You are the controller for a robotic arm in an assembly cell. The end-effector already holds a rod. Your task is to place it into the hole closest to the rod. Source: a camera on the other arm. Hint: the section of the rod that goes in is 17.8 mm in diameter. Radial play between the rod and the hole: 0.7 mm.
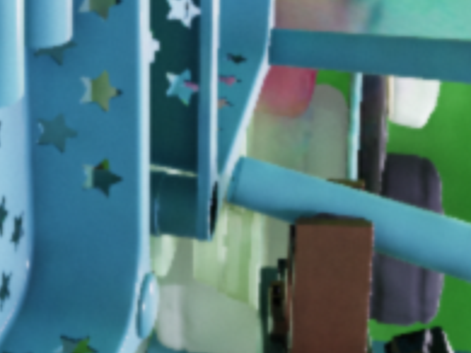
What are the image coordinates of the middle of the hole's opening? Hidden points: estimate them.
(214, 209)

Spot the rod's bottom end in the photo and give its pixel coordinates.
(232, 177)

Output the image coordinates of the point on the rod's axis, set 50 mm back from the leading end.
(363, 219)

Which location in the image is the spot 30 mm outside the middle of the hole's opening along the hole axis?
(298, 217)

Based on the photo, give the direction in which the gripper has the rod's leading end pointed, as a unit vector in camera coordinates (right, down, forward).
[-0.95, -0.31, -0.08]

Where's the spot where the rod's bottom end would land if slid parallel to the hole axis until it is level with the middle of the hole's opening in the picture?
(217, 176)

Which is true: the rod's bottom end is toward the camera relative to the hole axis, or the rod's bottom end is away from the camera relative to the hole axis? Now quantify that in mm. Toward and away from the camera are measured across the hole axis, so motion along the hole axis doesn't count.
Hard to tell from this view: somewhere between 2.0 mm toward and 24.0 mm away. A closer look or another angle would help.

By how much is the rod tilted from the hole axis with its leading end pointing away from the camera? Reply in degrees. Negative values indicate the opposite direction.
-17

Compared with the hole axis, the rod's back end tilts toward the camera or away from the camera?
away

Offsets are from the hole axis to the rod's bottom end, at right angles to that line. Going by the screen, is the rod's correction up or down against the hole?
The correction is down on the screen.

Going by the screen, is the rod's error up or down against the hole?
The error is up on the screen.

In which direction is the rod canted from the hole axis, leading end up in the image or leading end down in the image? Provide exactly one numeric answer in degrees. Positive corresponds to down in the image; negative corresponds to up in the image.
-11

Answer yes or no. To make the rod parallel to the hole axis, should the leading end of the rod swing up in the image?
no
